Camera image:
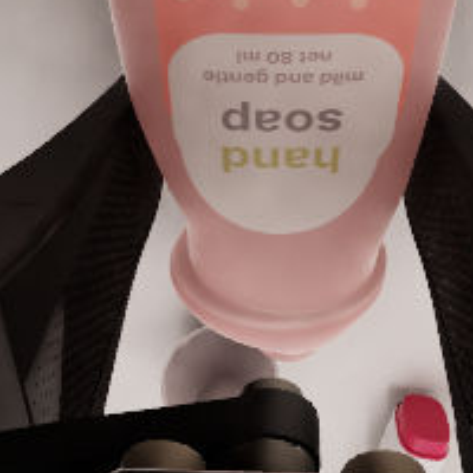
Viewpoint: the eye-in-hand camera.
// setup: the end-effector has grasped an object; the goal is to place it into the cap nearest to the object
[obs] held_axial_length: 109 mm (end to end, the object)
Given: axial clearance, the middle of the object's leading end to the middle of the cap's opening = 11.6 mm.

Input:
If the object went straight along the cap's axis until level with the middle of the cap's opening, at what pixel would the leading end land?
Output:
(290, 355)

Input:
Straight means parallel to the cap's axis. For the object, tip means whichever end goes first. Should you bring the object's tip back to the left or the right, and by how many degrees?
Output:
The right, 4°

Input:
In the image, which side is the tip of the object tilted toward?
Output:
Left

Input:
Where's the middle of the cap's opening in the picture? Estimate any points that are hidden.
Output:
(219, 372)

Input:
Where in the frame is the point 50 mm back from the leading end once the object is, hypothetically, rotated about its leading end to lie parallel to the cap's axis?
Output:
(270, 143)

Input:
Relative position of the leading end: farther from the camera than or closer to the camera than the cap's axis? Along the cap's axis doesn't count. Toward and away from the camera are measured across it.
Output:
farther

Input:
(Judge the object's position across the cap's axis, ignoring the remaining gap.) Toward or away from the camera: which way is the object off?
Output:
Away from the camera

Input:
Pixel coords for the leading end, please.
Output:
(287, 319)

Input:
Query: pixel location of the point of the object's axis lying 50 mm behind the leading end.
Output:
(294, 171)

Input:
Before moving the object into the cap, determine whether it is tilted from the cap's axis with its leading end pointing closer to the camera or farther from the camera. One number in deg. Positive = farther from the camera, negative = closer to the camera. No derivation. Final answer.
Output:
+10
